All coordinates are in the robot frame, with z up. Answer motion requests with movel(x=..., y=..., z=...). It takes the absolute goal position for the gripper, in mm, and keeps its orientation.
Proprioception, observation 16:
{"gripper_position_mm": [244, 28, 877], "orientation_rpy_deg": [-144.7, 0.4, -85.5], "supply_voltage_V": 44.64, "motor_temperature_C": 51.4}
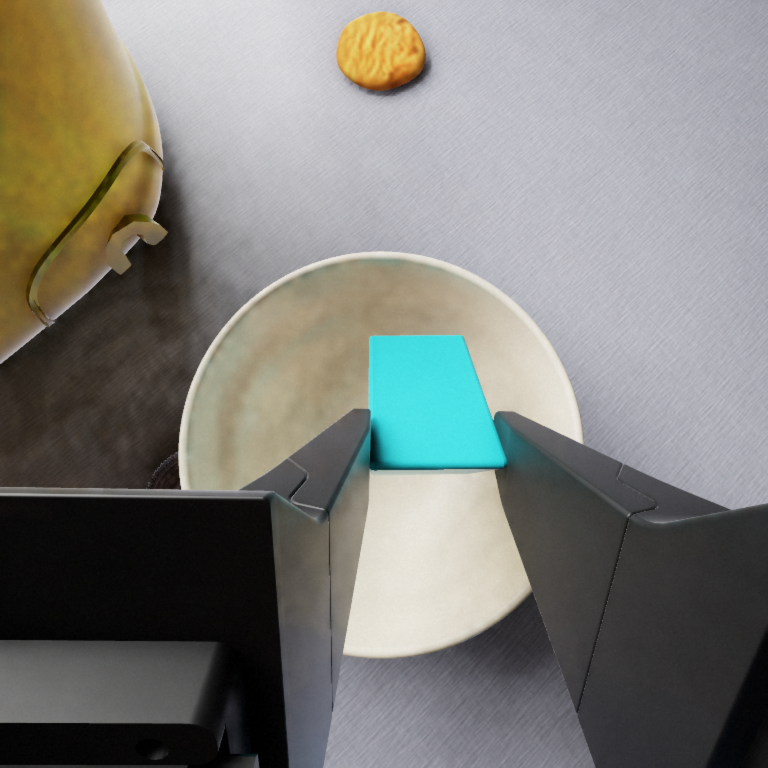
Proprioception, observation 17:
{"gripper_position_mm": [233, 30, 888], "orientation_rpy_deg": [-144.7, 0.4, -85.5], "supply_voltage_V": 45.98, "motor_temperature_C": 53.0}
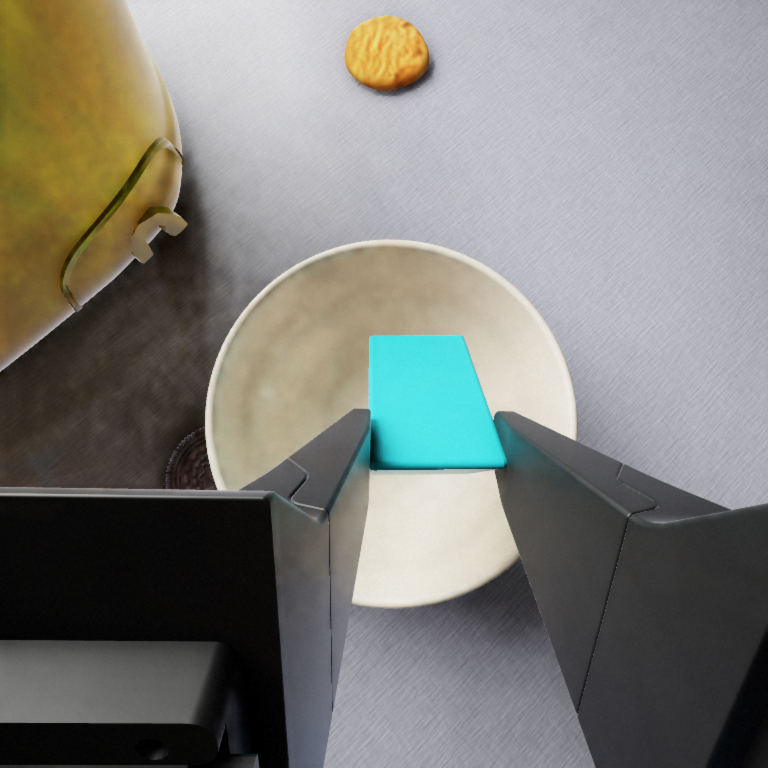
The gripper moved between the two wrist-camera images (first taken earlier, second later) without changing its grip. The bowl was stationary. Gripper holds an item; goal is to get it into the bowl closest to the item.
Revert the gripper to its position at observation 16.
movel(x=244, y=28, z=877)

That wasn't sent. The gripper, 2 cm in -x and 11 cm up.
movel(x=213, y=30, z=998)

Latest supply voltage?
45.98 V
